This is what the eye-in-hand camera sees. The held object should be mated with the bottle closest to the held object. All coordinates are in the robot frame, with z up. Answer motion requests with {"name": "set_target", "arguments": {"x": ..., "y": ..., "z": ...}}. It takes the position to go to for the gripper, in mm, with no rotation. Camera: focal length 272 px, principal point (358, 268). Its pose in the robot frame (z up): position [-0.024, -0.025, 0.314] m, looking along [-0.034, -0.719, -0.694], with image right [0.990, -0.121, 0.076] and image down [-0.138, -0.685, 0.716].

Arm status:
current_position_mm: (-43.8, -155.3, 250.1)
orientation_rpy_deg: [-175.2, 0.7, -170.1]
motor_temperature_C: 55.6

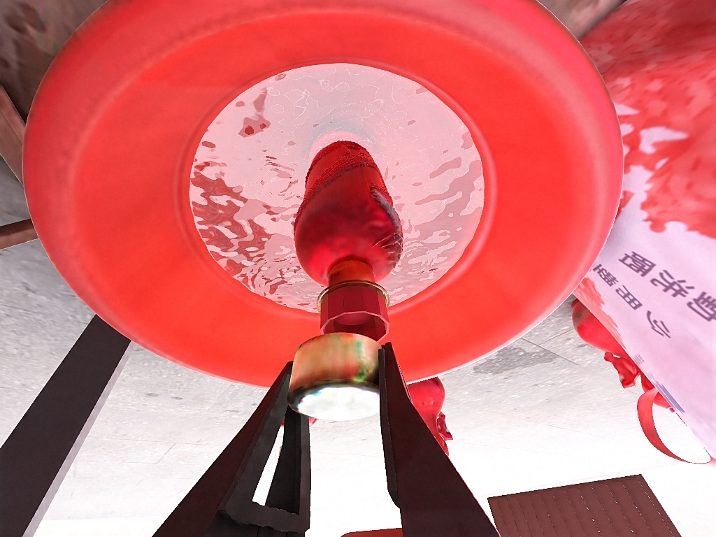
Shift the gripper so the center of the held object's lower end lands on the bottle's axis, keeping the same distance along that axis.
{"name": "set_target", "arguments": {"x": -35.9, "y": -163.4, "z": 250.1}}
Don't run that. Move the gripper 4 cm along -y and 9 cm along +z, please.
{"name": "set_target", "arguments": {"x": -43.8, "y": -195.3, "z": 340.1}}
